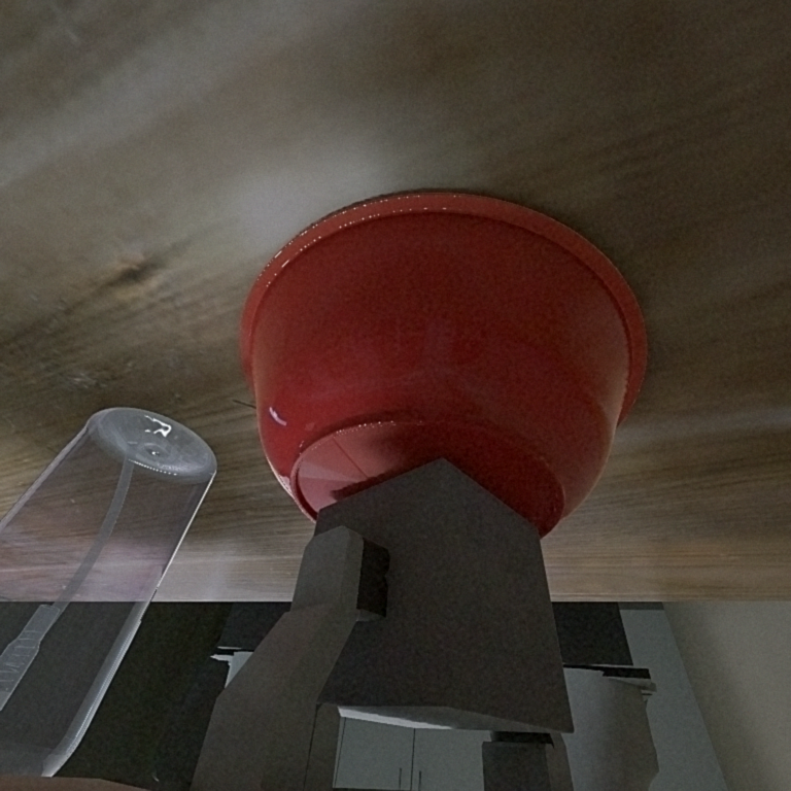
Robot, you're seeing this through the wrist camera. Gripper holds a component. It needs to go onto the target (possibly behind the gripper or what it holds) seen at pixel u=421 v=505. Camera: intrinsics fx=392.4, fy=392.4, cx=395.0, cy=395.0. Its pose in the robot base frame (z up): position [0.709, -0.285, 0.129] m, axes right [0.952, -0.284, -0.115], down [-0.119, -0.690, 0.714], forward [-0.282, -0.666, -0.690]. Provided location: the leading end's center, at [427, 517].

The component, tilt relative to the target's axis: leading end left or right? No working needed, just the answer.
Left
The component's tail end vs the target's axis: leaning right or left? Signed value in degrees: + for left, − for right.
-3
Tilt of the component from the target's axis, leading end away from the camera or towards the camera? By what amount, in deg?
Towards, 1 deg
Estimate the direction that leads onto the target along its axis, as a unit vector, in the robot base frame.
[0.00, 0.00, -1.00]
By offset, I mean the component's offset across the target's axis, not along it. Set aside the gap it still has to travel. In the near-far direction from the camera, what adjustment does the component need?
Move it nearer the camera.
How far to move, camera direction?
3.6 mm toward the camera.
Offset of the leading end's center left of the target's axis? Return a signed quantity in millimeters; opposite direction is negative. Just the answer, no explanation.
-2.4
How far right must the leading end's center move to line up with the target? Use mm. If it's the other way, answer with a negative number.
-2.4
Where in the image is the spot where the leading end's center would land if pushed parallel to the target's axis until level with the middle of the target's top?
[428, 511]
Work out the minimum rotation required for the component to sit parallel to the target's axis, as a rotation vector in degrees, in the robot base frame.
[-2, -2, 0]
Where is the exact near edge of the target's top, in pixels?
[425, 443]
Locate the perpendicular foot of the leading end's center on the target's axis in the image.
[421, 512]
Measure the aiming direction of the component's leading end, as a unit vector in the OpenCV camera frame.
[0.07, -0.73, 0.68]
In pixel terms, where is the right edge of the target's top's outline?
[526, 515]
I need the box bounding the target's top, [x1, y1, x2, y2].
[321, 442, 526, 548]
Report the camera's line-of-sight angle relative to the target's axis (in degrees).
61 deg
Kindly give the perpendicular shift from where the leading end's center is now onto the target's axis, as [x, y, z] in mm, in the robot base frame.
[-1.3, 4.1, 0.0]
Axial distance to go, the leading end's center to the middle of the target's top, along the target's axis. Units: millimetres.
2.5 mm
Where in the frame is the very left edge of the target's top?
[321, 495]
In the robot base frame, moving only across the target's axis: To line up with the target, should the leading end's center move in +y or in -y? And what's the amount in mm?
+y, 4.1 mm
